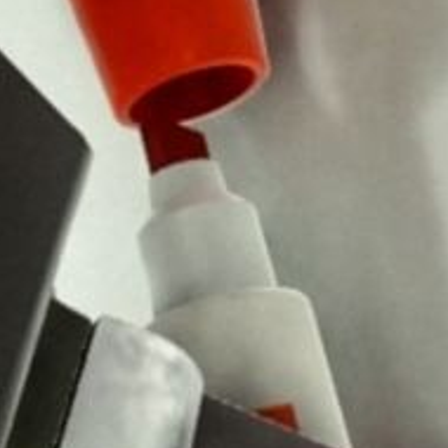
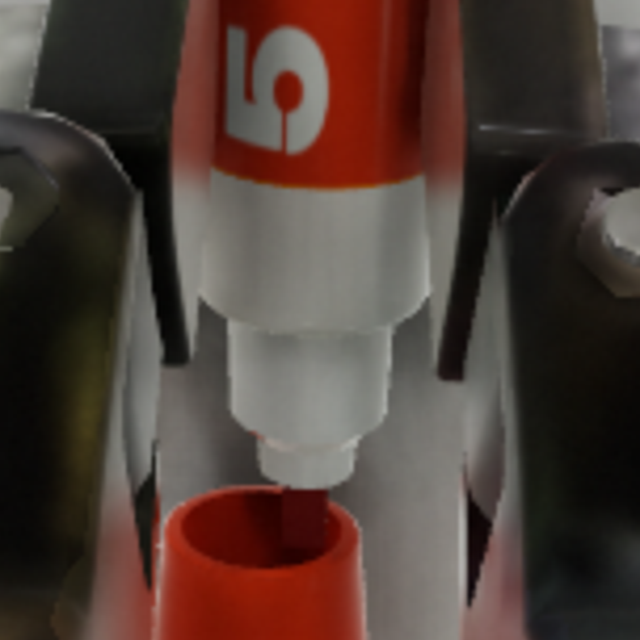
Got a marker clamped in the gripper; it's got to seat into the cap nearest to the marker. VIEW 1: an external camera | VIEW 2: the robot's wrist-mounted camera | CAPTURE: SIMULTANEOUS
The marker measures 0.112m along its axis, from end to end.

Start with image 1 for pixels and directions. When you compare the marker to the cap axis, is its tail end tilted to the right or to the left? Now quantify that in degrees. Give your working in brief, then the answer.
Leading end at [159, 119]
20 mm back along its center line: [209, 318]
If it were straight, that would be at [216, 317]
The difference has a component of 7.2 px to the left
At about 11.11 px/mm, that's 7.2 / 11.11 = 0.6 mm
Its tail end leans asin(0.6 / 20) = 2° that way, so its leading end points to the right
Final answer: 2° left
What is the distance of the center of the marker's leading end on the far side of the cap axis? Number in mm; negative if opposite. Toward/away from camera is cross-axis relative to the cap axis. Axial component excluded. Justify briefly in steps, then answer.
Image 1: leading end at [159, 119], cap at [191, 95]
Image 2: leading end at [304, 536], cap at [261, 528]
Let g be the gap along the axis, d the offset away from image 1's camera, and s the offset to the right in image 1
s ≈ -3.4 mm
In image 1 it looks 1.2 mm out along the axis: 0.94 g + 0.35 d = 1.2
In image 2 it looks 3.1 mm across the axis (right is positive): 0.88 d - 0.48 s = 3.1
Solving: g = 0.7 mm, d = 1.7 mm
Final answer: +1.7
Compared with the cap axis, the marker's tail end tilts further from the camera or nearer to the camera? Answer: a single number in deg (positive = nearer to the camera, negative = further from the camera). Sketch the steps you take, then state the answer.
If it were straight, the marker would be seen about 70° from end-on
It's seen about 69° from end-on
Its tail end leans 70 - 69 = 1° nearer to the camera, so its leading end points further from the camera
Final answer: +1
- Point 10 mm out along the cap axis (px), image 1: [220, 194]
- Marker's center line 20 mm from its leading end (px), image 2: [311, 297]
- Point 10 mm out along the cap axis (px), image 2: [263, 413]
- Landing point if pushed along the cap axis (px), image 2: [304, 543]
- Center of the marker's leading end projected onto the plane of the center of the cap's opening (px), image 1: [157, 113]
